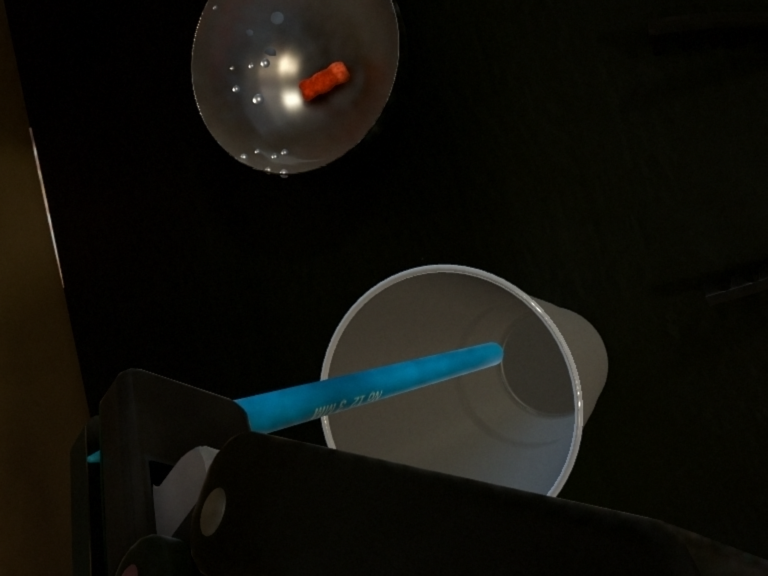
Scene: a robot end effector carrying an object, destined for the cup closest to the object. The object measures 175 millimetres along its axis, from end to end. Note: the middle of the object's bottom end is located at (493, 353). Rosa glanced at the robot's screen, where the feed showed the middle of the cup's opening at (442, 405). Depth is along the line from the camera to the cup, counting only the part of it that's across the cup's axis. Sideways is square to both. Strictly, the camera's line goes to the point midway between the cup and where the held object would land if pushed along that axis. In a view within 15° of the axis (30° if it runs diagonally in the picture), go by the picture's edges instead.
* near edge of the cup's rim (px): (567, 362)
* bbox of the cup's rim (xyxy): [324, 272, 574, 539]
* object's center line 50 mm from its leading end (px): (432, 369)
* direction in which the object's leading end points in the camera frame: [0.43, -0.02, 0.90]
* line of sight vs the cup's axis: 21 deg
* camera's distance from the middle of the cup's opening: 31.7 cm
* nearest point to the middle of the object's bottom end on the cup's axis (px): (419, 414)
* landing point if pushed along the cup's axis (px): (512, 348)
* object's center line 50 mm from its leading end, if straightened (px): (440, 368)
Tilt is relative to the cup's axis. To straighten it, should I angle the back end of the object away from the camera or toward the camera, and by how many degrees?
Toward the camera, 3 degrees
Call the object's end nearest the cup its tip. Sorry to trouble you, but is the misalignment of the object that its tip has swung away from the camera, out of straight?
No
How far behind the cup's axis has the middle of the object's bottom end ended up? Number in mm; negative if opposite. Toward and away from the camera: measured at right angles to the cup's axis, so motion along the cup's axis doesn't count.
-30.8
